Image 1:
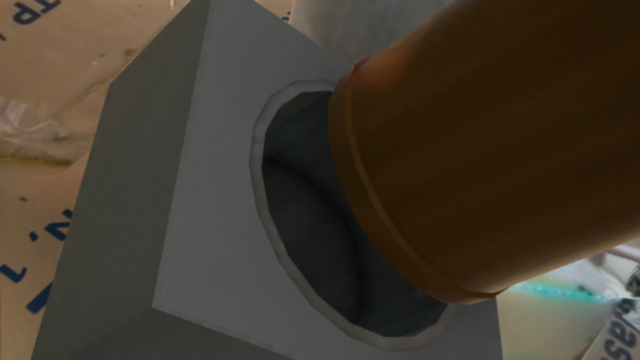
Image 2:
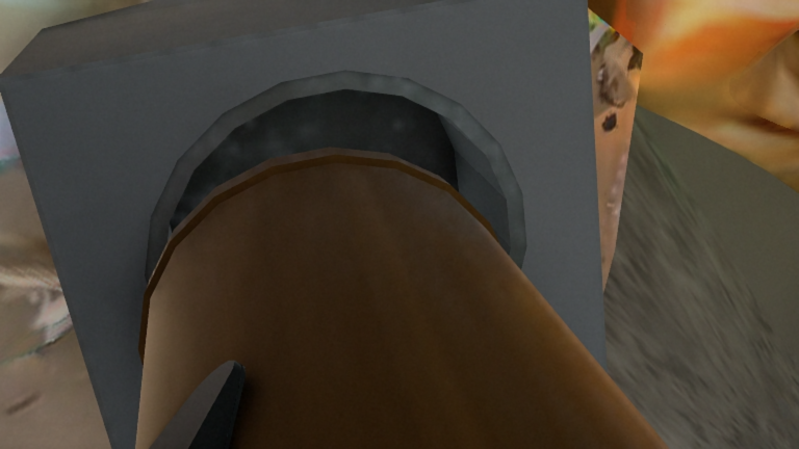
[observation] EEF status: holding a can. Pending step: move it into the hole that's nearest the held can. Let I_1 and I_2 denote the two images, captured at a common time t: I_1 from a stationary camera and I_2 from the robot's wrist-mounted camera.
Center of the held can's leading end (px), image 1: [419, 180]
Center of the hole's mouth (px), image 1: [368, 206]
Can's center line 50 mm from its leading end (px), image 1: [588, 90]
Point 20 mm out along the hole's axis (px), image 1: [424, 176]
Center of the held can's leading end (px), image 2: [329, 316]
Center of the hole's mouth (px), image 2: [344, 260]
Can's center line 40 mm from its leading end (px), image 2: [364, 432]
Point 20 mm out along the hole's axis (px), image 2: [362, 301]
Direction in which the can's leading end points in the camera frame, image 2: [-0.21, -0.36, 0.91]
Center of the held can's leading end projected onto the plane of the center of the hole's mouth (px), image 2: [319, 288]
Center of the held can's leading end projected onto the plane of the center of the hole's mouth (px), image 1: [384, 200]
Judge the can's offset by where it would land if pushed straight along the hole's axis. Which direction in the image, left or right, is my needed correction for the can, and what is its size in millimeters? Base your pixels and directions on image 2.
Right, 7.0 mm
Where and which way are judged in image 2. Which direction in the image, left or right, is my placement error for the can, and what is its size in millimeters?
Left, 7.0 mm
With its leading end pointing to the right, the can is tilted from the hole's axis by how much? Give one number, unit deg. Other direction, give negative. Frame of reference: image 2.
1
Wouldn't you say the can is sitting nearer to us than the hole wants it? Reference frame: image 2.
No
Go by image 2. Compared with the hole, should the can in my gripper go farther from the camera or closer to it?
It should go closer to the camera.
